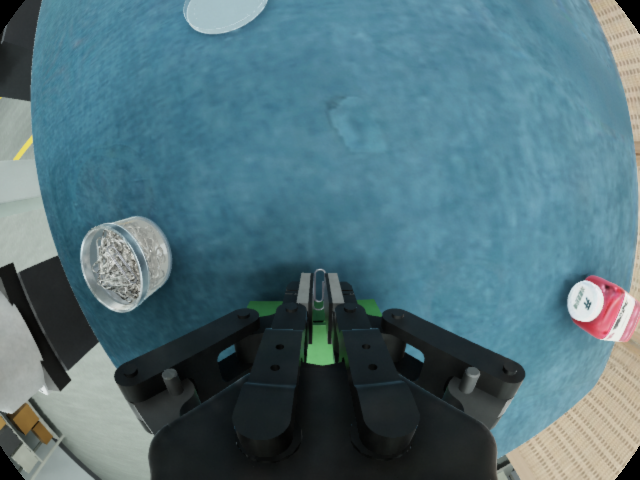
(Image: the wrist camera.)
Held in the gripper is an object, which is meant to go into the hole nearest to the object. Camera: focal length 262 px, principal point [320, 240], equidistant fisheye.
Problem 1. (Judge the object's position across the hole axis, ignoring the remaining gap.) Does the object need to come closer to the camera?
Yes.
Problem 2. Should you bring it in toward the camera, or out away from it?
In toward the camera
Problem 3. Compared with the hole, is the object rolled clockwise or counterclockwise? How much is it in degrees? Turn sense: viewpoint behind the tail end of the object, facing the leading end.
Hard to tell from this view: somewhere between 13.0 degrees clockwise and 23.0 degrees counterclockwise. I'd look again from closer, or from another side.
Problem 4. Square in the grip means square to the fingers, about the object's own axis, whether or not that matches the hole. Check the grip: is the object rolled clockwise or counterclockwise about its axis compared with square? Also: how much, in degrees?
Unclear from this view: probably between 6.0 degrees clockwise and 30.0 degrees counterclockwise. A closer look or another angle would help.
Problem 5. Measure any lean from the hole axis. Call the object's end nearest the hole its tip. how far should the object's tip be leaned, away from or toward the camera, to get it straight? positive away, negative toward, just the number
-11.0°
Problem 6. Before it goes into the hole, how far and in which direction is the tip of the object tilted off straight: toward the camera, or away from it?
11.0° away from the camera
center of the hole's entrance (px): [320, 321]
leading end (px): [318, 310]
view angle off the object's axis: 50.6 degrees
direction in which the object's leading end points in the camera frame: [-0.02, 0.91, 0.41]
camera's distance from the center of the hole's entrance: 15.6 cm
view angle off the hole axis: 59.1 degrees
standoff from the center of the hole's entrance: 4.9 mm
